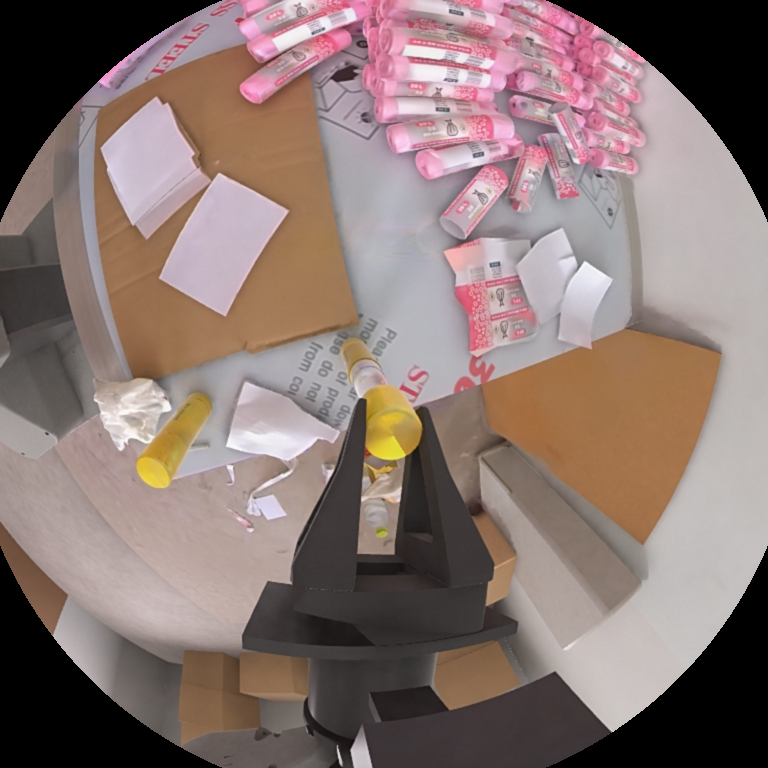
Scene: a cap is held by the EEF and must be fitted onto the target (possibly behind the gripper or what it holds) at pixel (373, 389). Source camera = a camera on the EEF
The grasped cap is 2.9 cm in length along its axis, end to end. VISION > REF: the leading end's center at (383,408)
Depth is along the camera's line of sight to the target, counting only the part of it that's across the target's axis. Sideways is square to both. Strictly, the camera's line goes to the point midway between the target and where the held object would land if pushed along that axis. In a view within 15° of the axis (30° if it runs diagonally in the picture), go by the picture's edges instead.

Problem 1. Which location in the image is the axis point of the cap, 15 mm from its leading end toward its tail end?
(388,421)

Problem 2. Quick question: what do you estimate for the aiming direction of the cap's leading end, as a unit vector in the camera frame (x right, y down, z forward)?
[-0.15, -0.32, 0.94]

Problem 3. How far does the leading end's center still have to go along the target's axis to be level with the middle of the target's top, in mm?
33.7 mm

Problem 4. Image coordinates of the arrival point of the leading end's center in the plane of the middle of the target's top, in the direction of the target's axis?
(371,384)

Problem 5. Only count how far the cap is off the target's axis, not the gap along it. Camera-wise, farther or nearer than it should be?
Nearer

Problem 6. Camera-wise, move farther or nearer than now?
Farther

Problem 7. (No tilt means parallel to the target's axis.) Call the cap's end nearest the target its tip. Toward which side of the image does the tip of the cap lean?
Right

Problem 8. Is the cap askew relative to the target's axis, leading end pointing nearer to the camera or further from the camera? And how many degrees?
further, 4.2°

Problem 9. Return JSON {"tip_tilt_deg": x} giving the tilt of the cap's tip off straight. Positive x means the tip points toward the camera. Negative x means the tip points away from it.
{"tip_tilt_deg": -4.2}
